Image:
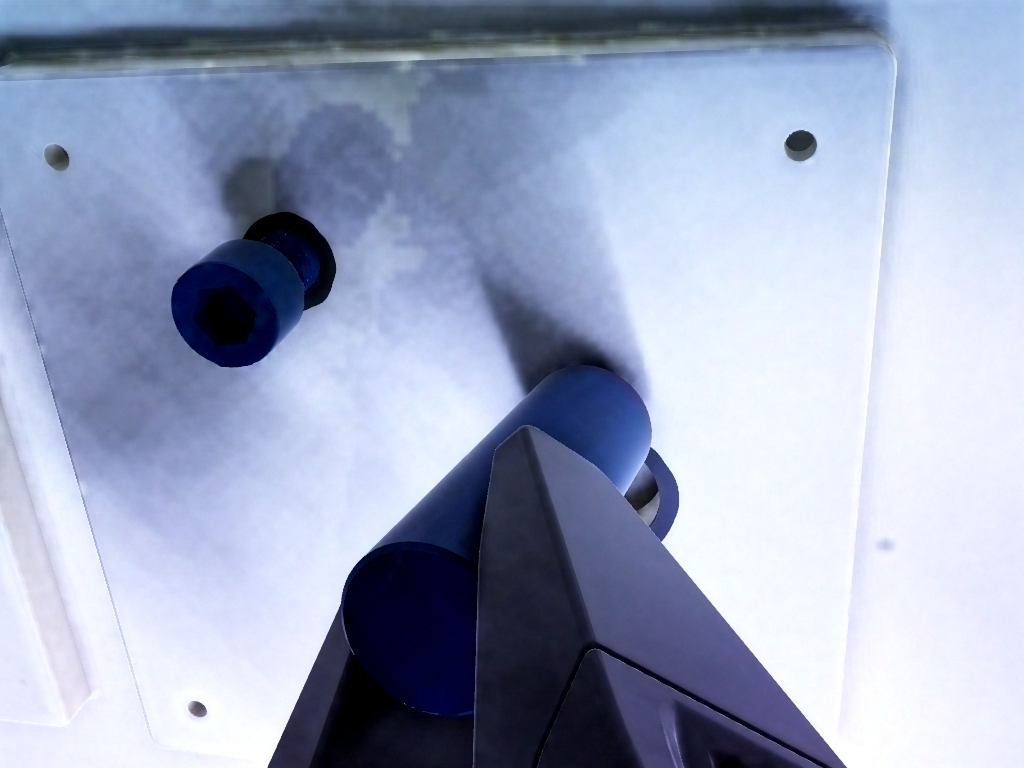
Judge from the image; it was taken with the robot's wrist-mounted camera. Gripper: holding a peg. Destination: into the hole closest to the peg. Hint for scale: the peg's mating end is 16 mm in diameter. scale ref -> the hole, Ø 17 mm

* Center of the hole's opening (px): (593, 495)
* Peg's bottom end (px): (588, 426)
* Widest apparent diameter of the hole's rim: 132 px
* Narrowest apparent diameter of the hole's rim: 109 px
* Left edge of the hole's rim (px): (530, 477)
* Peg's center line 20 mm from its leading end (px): (536, 491)
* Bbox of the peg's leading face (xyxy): [527, 364, 652, 486]
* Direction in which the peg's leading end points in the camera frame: [0.34, -0.31, 0.89]
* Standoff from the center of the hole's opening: 3.6 mm
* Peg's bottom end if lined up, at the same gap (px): (589, 510)
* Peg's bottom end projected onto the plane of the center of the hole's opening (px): (592, 412)

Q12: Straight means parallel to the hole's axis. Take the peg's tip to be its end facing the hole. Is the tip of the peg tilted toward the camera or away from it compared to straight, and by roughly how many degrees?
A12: Away from the camera, 5°

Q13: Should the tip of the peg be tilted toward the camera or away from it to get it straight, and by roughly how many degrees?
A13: Toward the camera, 5°

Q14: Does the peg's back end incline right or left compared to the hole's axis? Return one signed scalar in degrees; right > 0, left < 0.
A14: -9

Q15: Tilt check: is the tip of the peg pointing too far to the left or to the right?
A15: right

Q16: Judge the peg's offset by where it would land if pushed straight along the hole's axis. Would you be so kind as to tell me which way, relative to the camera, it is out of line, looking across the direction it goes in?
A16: Toward the camera

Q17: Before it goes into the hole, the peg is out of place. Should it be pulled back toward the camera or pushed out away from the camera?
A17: Pushed out
